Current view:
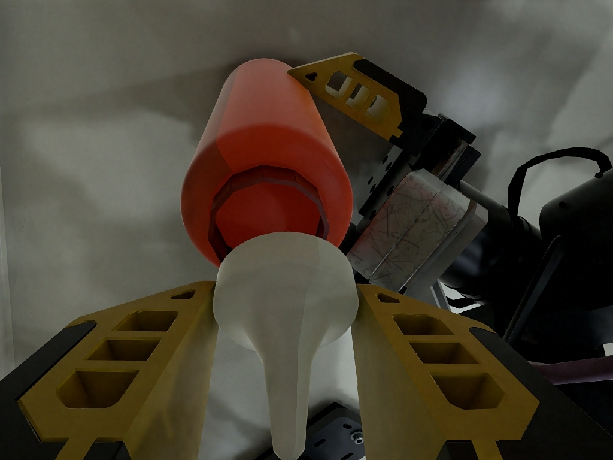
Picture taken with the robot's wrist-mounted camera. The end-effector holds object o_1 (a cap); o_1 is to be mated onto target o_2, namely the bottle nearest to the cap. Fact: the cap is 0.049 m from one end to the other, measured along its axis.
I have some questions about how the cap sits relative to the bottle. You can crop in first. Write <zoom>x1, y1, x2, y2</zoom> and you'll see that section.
<zoom>30, 30, 410, 410</zoom>
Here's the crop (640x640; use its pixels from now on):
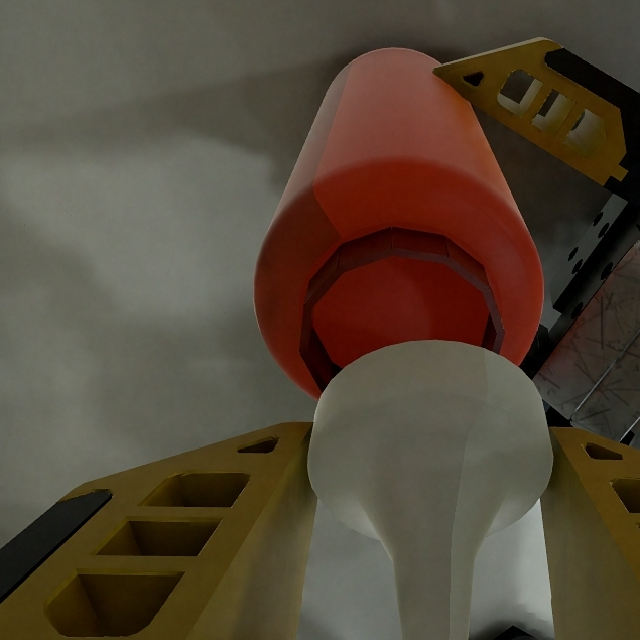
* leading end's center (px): (431, 423)
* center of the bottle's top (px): (402, 342)
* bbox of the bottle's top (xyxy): [299, 249, 503, 423]
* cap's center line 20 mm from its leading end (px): (432, 518)
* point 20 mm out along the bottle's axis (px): (404, 414)
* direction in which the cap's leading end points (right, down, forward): [-0.05, -0.63, 0.77]
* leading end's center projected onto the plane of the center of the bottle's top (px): (430, 413)
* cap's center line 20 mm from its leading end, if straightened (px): (436, 504)

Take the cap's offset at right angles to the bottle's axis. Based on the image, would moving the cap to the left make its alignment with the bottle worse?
No

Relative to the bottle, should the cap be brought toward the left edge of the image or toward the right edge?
It should be brought toward the left edge.

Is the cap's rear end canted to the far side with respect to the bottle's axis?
yes

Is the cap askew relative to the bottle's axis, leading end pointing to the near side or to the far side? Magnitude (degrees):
9° to the near side

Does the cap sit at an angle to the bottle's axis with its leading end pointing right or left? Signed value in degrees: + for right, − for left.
2

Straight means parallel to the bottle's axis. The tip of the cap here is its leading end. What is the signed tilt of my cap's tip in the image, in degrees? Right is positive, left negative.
2°

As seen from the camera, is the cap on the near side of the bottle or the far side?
far
